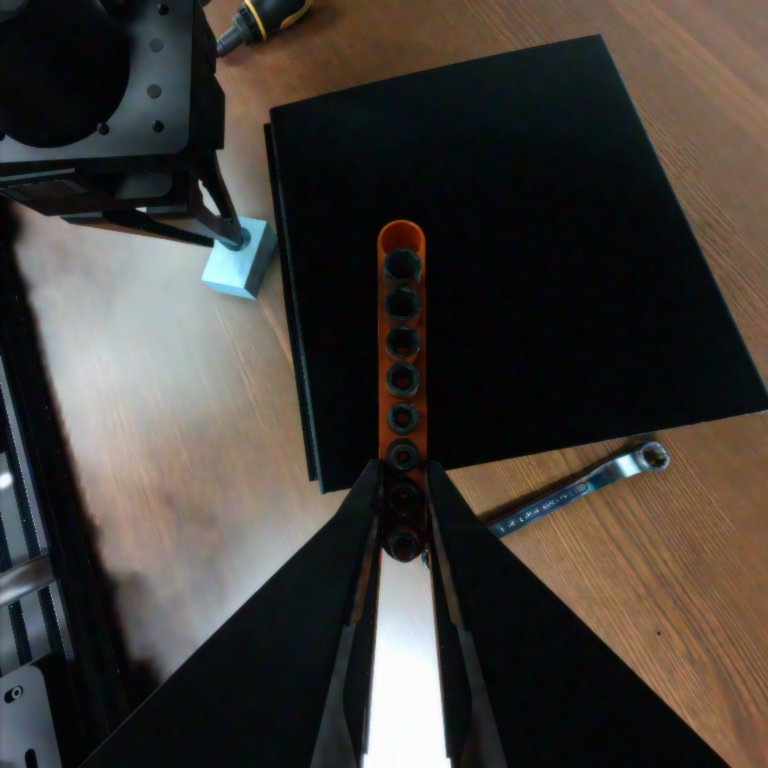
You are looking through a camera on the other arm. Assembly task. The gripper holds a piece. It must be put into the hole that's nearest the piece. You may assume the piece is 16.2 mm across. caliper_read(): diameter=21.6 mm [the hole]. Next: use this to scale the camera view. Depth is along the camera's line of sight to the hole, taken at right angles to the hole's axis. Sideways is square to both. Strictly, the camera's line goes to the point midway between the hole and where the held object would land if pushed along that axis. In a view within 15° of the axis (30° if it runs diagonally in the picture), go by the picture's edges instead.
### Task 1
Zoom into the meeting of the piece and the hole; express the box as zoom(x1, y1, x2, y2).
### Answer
zoom(190, 180, 290, 280)
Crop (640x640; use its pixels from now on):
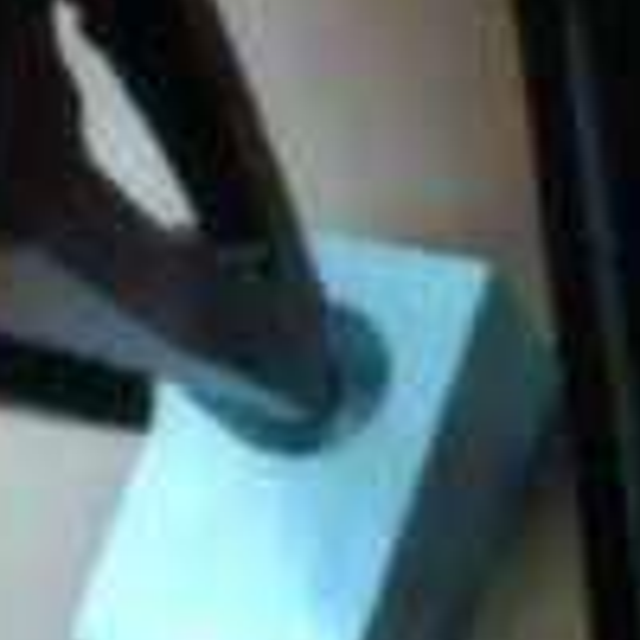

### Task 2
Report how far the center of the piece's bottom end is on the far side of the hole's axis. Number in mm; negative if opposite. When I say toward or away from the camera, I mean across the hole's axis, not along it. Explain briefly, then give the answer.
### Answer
Lower end at (282, 391), hole at (305, 377)
Gap along the axis ≈ 4.2 mm
Pushed straight in, it lands at (303, 414)
Its miss has a component of 27.8 px toward the camera
Scale that way ≈ 7.02 px/mm
Offset = 27.8 / 7.02 = 4.0 mm
Answer: -4.0
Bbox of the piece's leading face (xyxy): [218, 326, 347, 455]
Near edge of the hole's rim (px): (355, 435)
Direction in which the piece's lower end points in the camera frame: [0.08, 0.09, 0.99]
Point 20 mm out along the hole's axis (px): (200, 252)
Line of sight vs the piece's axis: 43°
